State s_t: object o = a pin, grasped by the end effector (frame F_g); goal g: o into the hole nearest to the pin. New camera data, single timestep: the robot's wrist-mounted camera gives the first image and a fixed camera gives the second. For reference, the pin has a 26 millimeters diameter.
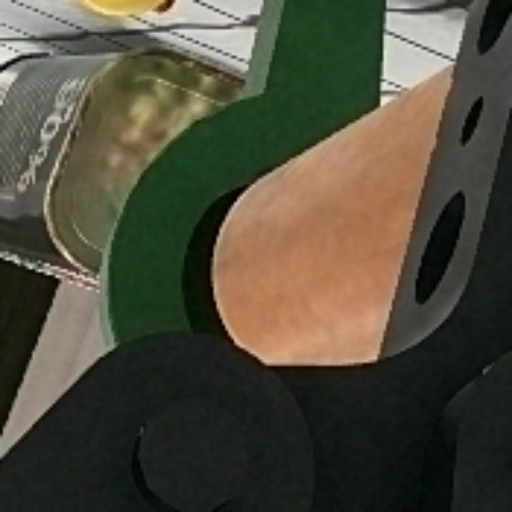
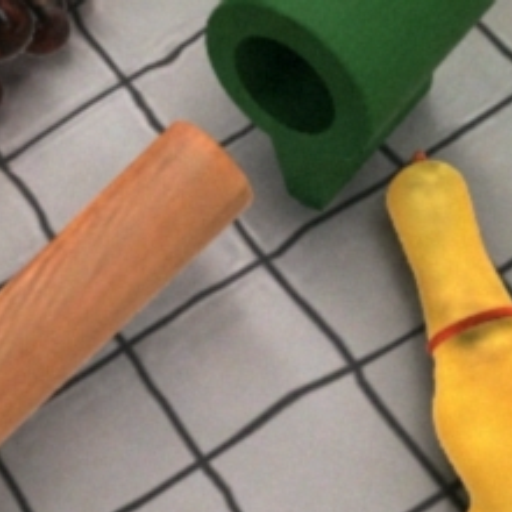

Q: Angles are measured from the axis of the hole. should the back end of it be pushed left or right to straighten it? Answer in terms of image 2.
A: right

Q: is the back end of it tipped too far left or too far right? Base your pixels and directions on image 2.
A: left

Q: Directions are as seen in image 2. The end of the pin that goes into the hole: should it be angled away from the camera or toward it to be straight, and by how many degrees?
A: Away from the camera, 9°

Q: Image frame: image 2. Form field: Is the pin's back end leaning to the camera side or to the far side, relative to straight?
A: The back end leans 9° to the far side.

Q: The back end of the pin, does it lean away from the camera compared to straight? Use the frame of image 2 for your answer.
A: Yes
